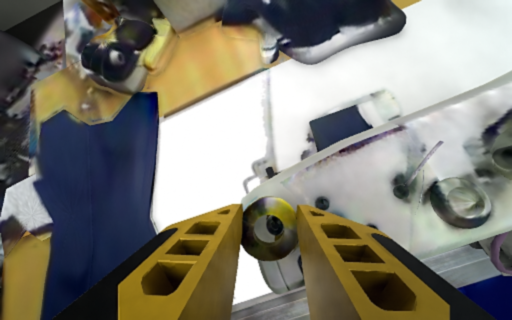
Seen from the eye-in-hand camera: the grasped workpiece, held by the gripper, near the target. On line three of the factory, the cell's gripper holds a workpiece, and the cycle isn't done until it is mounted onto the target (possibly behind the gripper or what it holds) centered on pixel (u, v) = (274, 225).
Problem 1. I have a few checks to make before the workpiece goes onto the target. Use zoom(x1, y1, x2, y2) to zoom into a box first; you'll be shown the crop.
zoom(230, 160, 340, 270)
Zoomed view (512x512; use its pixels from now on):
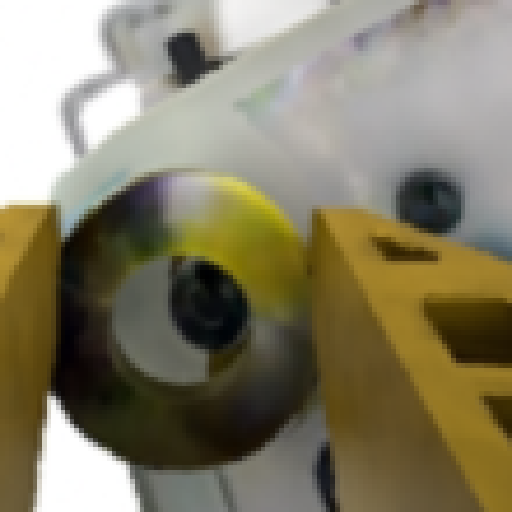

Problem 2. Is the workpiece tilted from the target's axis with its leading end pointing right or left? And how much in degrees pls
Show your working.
Leading end at x=178, y=310
10 mm back along its center line: x=177, y=345
If it were straight, that would be at x=170, y=326
The difference has a component of 6.5 px right
At about 8.68 px/mm, that's 6.5 / 8.68 = 0.7 mm
Its back end leans asin(0.7 / 10) = 4° that way, so its leading end points left
Answer: Left, 4°

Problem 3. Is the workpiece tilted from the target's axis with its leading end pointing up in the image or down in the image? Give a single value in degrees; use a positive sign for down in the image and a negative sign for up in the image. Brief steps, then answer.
Leading end at x=178, y=310
10 mm back along its center line: x=177, y=345
If it were straight, that would be at x=170, y=326
The difference has a component of 18.7 px down in the image
At about 9.33 px/mm, that's 18.7 / 9.33 = 2.0 mm
Its back end leans asin(2.0 / 10) = 12° that way, so its leading end points up in the image
Answer: -12
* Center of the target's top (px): x=208, y=306
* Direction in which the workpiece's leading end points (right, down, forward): [0.09, 0.01, 1.00]
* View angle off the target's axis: 10°
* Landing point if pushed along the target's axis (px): x=181, y=304
